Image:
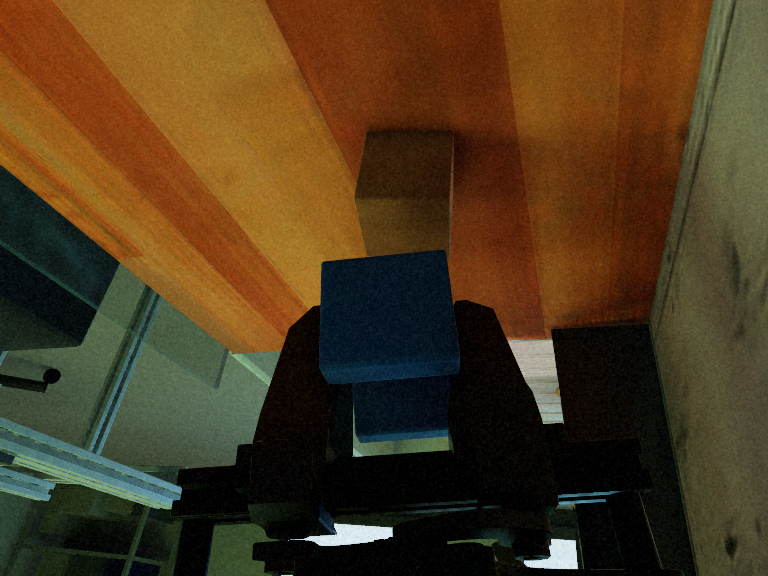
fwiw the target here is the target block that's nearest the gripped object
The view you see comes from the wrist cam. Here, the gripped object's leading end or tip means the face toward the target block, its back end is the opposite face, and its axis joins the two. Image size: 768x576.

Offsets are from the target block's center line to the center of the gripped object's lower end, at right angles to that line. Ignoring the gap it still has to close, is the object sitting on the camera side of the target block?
Yes

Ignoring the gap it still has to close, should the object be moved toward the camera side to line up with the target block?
No

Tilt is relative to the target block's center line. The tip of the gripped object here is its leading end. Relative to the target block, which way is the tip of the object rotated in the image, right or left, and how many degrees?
Left, 9 degrees

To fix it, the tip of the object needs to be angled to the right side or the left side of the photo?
It needs to be angled to the right side.

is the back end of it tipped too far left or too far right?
right
